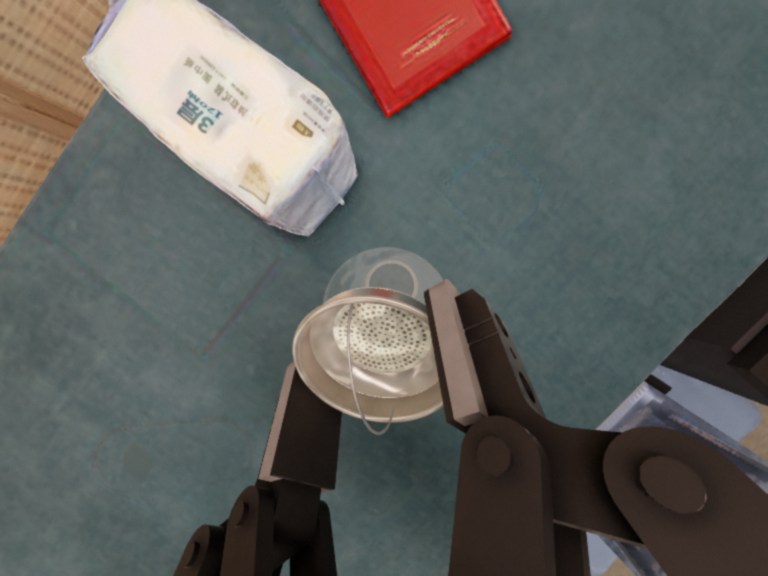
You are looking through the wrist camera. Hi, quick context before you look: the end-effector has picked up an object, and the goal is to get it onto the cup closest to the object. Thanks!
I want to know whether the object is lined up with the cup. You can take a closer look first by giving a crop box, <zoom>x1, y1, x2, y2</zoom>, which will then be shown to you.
<zoom>290, 180, 600, 490</zoom>
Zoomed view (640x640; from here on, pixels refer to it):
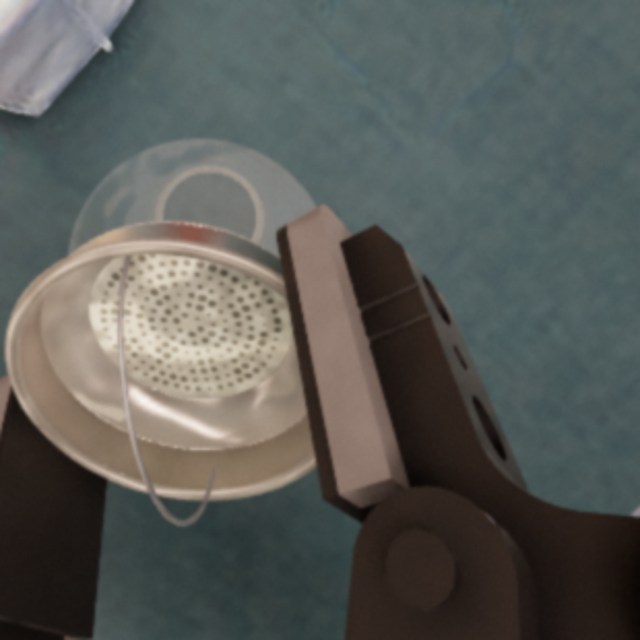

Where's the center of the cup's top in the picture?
(198, 273)

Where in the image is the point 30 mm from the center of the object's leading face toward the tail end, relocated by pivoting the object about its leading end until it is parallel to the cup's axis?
(175, 388)

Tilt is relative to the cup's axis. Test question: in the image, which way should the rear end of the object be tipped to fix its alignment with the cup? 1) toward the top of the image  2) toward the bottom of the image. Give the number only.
1

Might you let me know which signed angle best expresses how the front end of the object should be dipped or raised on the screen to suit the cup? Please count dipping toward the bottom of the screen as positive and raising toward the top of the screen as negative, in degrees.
+26°

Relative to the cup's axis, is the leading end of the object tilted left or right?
right

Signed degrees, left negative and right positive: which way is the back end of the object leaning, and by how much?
-6°

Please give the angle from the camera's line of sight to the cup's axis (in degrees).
10°

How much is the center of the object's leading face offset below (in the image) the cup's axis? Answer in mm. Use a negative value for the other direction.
0.5

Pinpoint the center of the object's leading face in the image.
(188, 323)

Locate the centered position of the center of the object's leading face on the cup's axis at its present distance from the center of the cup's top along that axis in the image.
(190, 320)

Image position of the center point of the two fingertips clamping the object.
(179, 348)

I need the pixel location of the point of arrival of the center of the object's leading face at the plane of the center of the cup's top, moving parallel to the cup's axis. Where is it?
(198, 275)

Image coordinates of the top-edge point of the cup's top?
(199, 137)

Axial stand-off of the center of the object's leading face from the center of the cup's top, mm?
Unclear from nearly end-on: probably 36 to 52 mm. A side view would settle it.

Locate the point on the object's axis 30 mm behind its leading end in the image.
(152, 480)

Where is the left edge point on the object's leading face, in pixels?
(75, 313)
